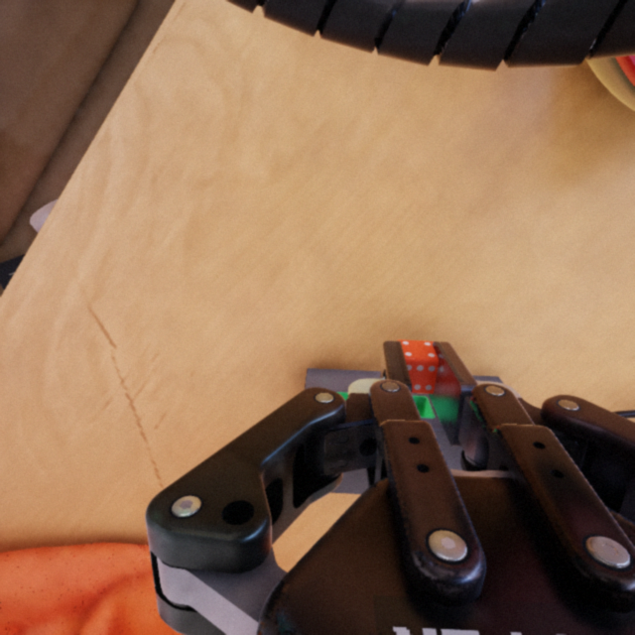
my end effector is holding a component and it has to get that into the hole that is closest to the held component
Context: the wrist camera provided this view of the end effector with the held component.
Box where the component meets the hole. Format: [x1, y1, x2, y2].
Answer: [320, 310, 470, 460]
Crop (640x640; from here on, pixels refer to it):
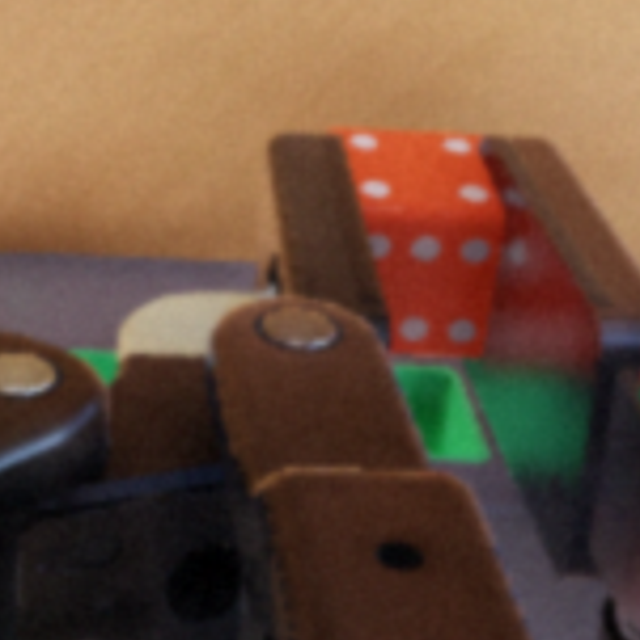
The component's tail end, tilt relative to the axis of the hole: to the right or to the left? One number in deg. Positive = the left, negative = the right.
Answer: -1
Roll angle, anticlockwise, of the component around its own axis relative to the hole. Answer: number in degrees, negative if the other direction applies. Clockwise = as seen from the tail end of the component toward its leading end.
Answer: -1
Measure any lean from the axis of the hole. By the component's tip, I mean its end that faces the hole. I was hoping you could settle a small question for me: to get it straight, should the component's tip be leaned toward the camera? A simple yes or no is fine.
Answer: Yes
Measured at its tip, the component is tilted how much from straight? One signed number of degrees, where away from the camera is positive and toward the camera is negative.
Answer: +7°
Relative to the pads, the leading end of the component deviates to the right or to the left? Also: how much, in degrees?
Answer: 0°
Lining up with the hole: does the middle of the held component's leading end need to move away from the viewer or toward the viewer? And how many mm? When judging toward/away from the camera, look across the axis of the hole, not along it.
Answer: 5 mm away
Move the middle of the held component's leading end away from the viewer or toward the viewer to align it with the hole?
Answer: Away
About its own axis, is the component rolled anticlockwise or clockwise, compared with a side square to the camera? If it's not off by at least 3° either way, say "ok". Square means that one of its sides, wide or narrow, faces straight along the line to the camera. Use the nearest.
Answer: Anticlockwise
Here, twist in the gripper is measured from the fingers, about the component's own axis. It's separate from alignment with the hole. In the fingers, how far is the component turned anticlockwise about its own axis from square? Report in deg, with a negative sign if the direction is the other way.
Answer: -1
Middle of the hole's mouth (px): [381, 408]
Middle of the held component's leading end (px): [397, 312]
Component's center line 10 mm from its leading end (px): [410, 218]
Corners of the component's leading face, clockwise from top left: [304, 262], [467, 269], [497, 366], [320, 358]
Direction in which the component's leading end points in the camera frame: [-0.02, 0.90, 0.44]
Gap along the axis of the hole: 13 mm
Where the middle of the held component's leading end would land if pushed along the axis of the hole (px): [383, 433]
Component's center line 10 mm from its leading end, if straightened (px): [408, 211]
